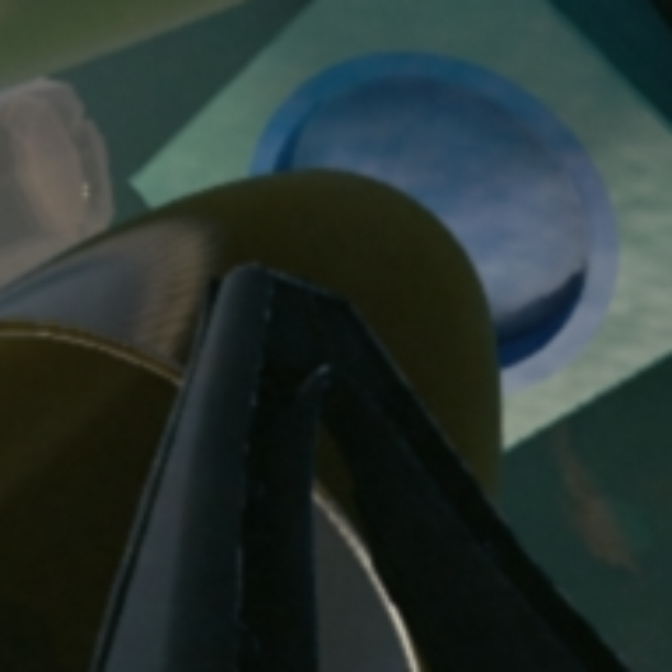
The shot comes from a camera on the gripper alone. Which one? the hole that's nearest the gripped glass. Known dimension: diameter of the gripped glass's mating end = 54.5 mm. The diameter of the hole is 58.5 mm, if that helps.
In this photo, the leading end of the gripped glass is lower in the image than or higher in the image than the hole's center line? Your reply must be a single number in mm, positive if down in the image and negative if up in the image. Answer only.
3.1
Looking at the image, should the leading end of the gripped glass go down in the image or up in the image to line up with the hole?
up
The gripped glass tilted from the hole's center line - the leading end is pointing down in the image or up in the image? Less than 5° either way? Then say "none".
none
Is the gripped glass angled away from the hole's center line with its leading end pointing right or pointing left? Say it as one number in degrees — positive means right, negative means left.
0
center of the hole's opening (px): (417, 230)
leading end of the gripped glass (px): (343, 301)
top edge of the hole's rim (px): (429, 78)
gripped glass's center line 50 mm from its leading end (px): (217, 472)
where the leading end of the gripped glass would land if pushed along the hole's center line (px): (391, 240)
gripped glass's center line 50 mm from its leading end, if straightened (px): (216, 463)
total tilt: 1°
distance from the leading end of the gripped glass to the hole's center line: 5.5 mm
